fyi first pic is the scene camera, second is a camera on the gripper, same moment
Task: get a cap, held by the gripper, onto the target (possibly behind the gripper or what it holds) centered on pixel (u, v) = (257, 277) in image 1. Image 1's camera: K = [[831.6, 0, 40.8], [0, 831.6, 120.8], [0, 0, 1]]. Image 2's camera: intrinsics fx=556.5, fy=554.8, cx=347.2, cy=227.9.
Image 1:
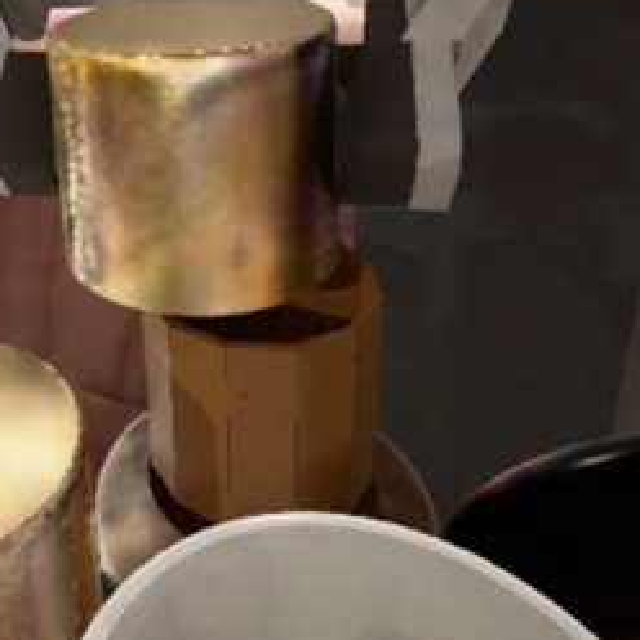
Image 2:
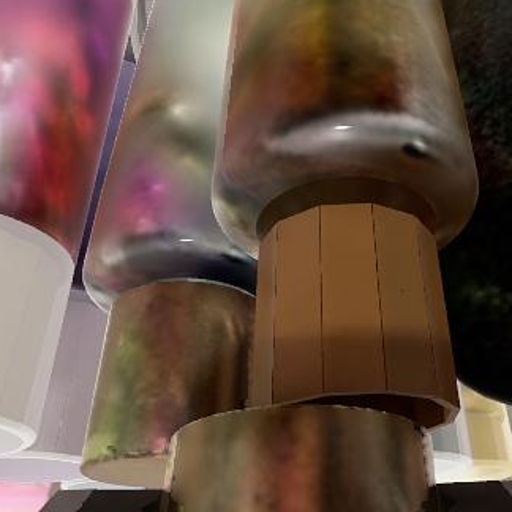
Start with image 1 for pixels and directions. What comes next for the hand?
Tilt the cap's back end 3° towards the camera, pivoting on its leading end. Move the cap 8.5 mm right and 2.8 mm towards the camera. Then slide it straight on.
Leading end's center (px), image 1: (198, 244)
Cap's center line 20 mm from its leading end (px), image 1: (192, 119)
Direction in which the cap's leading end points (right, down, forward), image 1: [0.10, 0.94, 0.32]
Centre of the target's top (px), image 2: (356, 422)
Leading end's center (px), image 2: (303, 444)
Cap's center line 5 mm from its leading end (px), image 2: (302, 479)
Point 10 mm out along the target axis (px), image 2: (360, 488)
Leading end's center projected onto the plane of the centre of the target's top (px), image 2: (302, 420)
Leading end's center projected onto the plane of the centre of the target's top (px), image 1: (198, 265)
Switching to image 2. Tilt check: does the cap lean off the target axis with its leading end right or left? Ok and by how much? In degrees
1° right
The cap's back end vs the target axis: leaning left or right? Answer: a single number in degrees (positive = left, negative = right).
1
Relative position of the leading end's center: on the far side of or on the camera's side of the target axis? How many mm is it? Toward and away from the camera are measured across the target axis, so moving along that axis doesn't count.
2.5 mm to the camera's side
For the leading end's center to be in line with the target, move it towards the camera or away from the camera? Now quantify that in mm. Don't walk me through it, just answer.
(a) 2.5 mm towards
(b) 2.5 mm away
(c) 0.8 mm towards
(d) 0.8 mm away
b
